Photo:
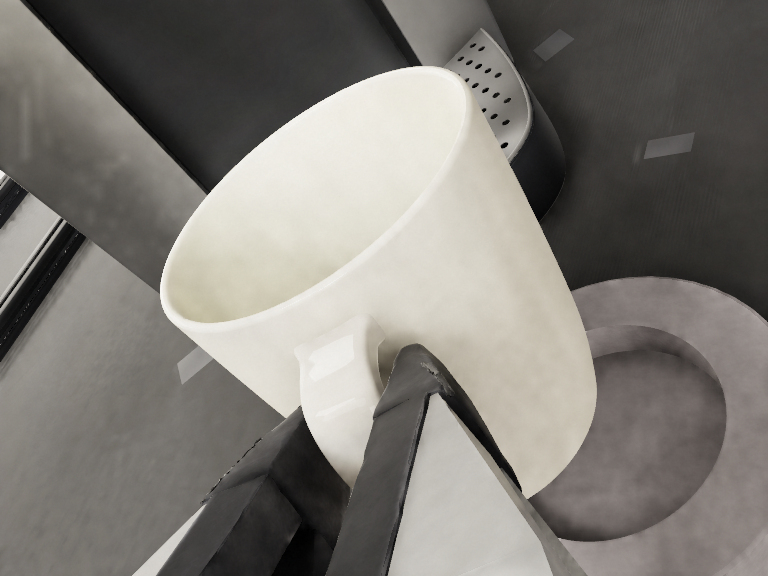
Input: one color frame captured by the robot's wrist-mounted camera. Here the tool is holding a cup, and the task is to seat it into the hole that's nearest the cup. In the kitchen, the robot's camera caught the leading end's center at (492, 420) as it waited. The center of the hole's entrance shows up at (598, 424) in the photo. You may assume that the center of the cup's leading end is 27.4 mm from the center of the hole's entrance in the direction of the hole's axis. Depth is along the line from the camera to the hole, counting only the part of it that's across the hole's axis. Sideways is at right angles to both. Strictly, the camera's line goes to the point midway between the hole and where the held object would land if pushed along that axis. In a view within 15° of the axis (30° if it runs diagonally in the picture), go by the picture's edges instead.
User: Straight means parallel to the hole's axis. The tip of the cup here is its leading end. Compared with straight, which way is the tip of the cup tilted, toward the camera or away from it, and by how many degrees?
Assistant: Toward the camera, 5°
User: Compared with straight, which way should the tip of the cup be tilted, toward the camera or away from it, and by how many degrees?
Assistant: Away from the camera, 5°
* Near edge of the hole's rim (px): (675, 511)
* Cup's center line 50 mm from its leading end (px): (395, 299)
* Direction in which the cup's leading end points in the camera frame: [0.53, 0.66, 0.53]
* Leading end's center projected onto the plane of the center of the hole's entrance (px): (534, 468)
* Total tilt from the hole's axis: 5°
